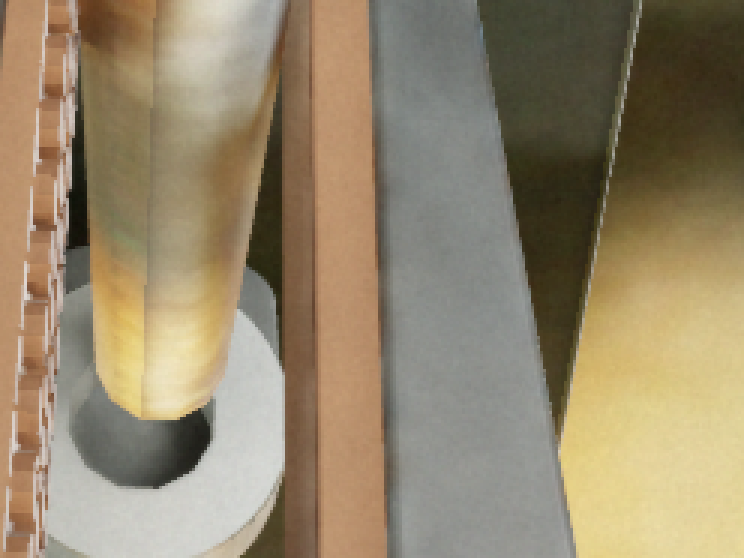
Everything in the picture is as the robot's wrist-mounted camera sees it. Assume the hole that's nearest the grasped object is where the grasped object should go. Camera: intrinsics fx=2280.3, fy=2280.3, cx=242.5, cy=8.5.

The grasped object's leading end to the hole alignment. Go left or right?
left

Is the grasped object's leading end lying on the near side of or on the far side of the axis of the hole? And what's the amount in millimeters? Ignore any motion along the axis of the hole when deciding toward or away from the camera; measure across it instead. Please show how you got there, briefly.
Leading end at (161, 355), hole at (141, 415)
Gap along the axis ≈ 4.7 mm
Pushed straight in, it lands at (159, 369)
Its miss has a component of 47.2 px to the far side
Scale that way ≈ 9.85 px/mm
Offset = 47.2 / 9.85 = 4.8 mm
Answer: far side, 4.8 mm

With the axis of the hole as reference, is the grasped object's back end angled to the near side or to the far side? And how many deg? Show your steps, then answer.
If it were straight, the grasped object would be seen about 17° from end-on
It's seen about 13° from end-on
Its back end leans 17 - 13 = 4° to the near side, so its leading end points to the far side
Answer: near side, 4 degrees
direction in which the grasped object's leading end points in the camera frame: [-0.05, 0.38, 0.93]
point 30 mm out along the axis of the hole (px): (148, 321)
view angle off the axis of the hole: 16 degrees
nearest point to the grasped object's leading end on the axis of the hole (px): (142, 402)
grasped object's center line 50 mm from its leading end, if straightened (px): (178, 165)
